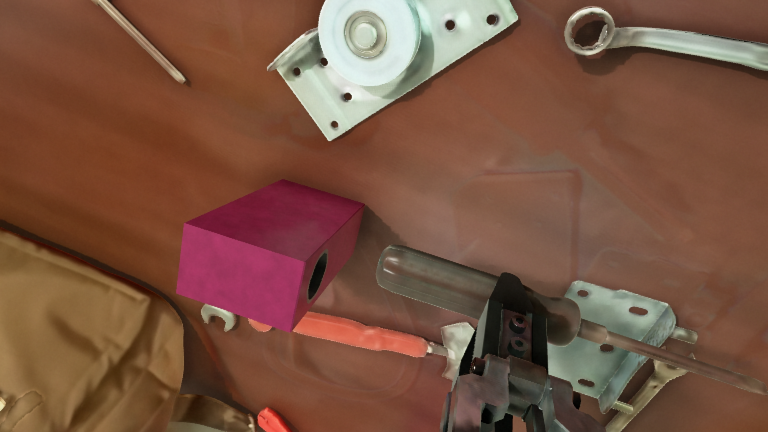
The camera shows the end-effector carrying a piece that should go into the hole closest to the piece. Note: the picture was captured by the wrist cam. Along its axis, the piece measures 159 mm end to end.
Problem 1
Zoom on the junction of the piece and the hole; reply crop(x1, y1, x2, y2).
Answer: crop(200, 60, 510, 370)
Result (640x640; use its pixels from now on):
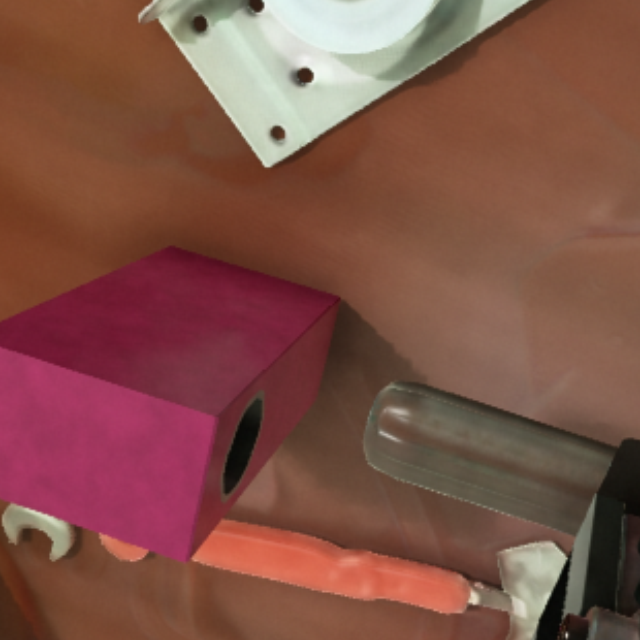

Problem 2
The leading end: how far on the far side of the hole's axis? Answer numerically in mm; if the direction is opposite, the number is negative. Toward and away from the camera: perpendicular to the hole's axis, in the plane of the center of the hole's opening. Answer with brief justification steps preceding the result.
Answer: Leading end at (370, 417), hole at (243, 445)
Gap along the axis ≈ 25.3 mm
Pushed straight in, it lands at (258, 382)
Its miss has a component of 5.8 px toward the camera
Scale that way ≈ 1.04 px/mm
Offset = 5.8 / 1.04 = 5.6 mm
=> -5.6

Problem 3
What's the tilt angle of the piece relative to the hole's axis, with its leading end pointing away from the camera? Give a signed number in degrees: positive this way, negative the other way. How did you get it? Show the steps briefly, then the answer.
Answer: If it were straight, the piece would be seen about 84° from end-on
It's seen about 83° from end-on
Its tail end leans 84 - 83 = 1° toward the camera, so its leading end points away from the camera
=> 1

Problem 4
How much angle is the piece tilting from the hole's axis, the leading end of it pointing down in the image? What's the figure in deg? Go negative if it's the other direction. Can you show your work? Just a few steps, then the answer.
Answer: Leading end at (370, 417)
30 mm back along its center line: (508, 462)
If it were straight, that would be at (508, 461)
The difference has a component of 1.3 px down in the image
At about 4.87 px/mm, that's 1.3 / 4.87 = 0.3 mm
Its tail end leans asin(0.3 / 30) = 1° that way, so its leading end points up in the image
=> -1

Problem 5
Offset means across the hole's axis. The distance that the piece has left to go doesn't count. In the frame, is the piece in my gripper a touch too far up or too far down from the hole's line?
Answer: up

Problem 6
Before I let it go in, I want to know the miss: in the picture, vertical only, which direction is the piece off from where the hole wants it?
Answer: Up
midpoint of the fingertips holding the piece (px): (624, 480)
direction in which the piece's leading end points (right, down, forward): [-0.95, -0.29, 0.14]
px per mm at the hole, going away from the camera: 1.0
